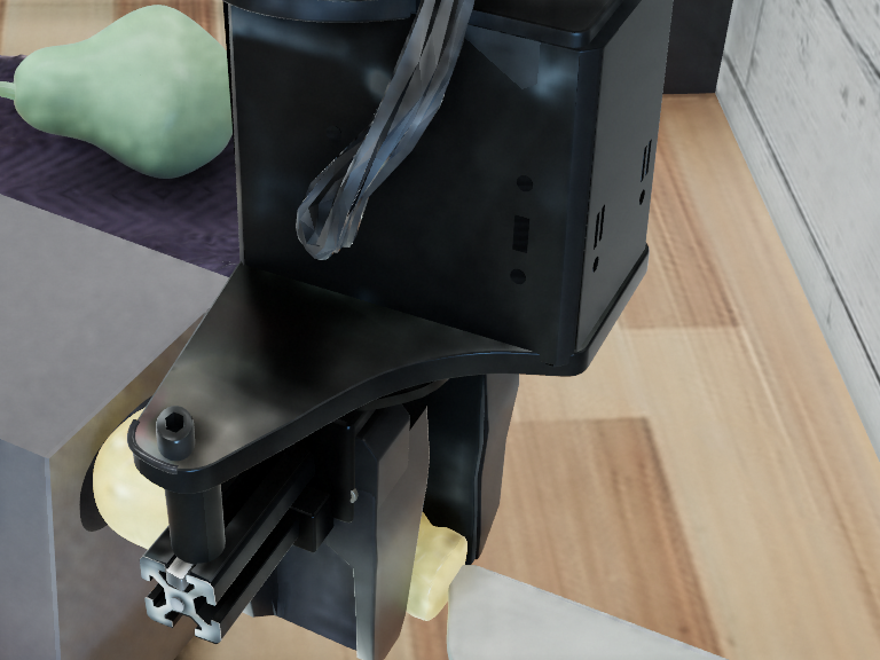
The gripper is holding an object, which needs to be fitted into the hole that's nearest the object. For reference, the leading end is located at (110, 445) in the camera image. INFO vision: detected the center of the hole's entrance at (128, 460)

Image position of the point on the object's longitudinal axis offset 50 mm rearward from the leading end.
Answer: (396, 569)

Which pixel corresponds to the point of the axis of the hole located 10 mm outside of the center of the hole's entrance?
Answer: (181, 482)

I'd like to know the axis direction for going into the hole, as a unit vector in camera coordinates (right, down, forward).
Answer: [-0.90, -0.32, 0.30]

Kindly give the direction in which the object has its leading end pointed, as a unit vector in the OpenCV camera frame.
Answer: [-0.89, -0.35, 0.28]

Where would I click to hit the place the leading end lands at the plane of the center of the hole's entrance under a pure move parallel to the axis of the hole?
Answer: (102, 442)

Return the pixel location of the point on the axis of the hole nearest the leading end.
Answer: (136, 463)

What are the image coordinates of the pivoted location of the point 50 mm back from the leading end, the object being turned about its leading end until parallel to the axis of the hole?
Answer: (396, 562)

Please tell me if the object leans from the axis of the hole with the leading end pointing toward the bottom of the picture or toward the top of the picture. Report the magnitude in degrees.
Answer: up, 1 degree

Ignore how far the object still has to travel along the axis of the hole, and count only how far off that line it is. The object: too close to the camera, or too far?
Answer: Too close

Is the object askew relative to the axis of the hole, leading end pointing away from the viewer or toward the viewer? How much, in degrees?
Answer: toward, 1 degree

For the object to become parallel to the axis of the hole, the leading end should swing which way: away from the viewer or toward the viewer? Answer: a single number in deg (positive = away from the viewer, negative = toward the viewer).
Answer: 1
